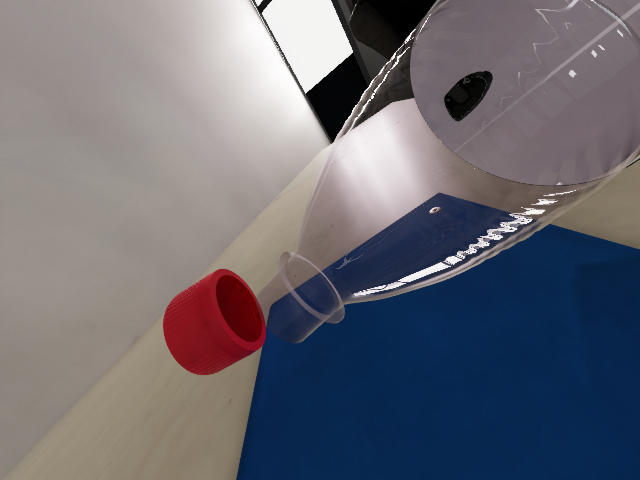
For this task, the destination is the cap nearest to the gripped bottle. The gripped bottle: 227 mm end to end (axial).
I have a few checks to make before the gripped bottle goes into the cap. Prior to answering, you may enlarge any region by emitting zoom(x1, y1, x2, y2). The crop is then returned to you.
zoom(140, 130, 490, 480)
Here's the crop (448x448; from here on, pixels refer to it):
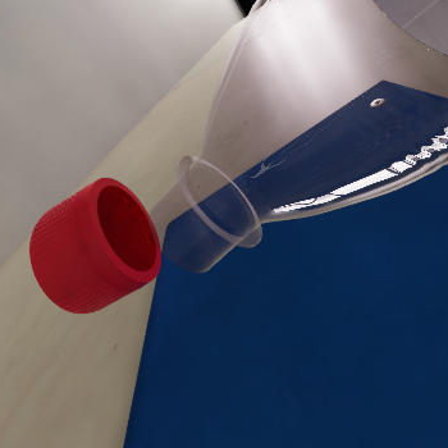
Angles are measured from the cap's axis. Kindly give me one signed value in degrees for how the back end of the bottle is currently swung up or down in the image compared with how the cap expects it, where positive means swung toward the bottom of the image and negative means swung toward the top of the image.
-13°
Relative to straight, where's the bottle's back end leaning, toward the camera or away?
It's leaning toward the camera.
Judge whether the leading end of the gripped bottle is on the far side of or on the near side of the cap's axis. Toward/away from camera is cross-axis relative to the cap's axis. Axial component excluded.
Far side
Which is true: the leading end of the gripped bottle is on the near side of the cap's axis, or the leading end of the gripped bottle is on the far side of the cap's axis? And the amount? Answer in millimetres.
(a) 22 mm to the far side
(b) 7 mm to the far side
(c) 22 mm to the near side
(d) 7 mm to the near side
b
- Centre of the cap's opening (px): (129, 226)
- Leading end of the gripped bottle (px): (183, 233)
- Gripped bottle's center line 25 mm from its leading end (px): (240, 178)
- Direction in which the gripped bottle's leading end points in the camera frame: [-0.68, 0.70, 0.21]
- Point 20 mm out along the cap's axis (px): (190, 189)
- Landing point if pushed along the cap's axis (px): (153, 251)
